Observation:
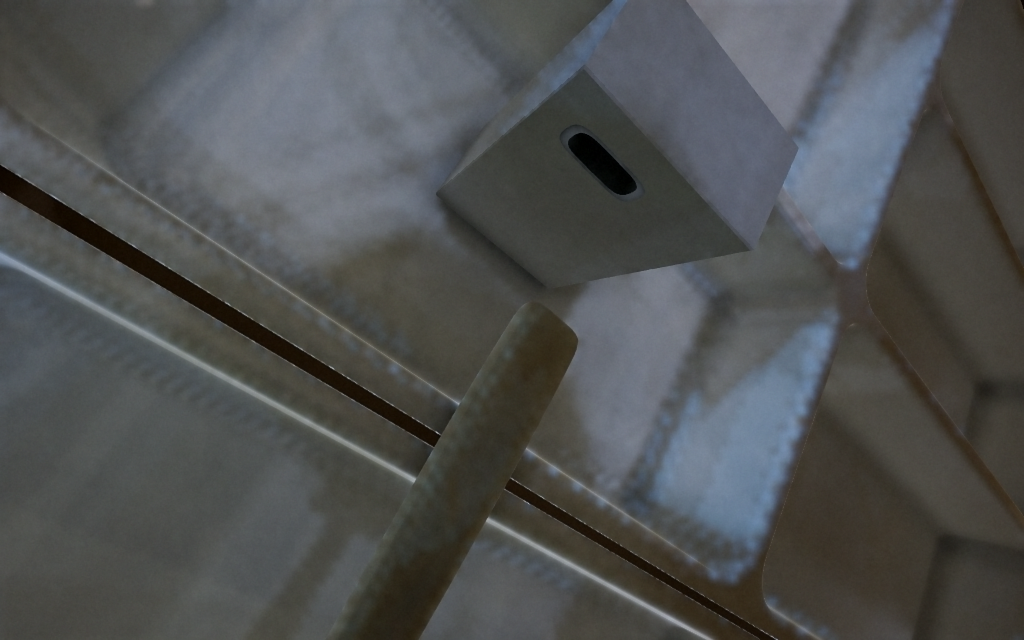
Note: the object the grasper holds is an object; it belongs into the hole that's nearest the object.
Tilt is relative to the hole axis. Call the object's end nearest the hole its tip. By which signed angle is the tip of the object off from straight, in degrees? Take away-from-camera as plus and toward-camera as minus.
+5°
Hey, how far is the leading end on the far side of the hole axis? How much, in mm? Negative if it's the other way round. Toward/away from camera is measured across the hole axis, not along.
6
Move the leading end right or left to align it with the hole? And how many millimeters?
Left, 7 mm
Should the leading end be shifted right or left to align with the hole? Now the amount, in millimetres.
Left, 7 mm
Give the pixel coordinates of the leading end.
(555, 317)
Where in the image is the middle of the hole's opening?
(602, 165)
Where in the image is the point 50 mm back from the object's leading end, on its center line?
(412, 567)
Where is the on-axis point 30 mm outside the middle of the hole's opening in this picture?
(532, 283)
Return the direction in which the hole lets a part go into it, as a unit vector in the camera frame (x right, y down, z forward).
[0.49, -0.82, 0.29]
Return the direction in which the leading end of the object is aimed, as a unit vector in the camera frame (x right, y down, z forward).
[0.48, -0.79, 0.38]
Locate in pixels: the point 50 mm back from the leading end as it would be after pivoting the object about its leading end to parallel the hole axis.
(416, 564)
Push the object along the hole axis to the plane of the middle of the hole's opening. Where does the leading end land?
(622, 197)
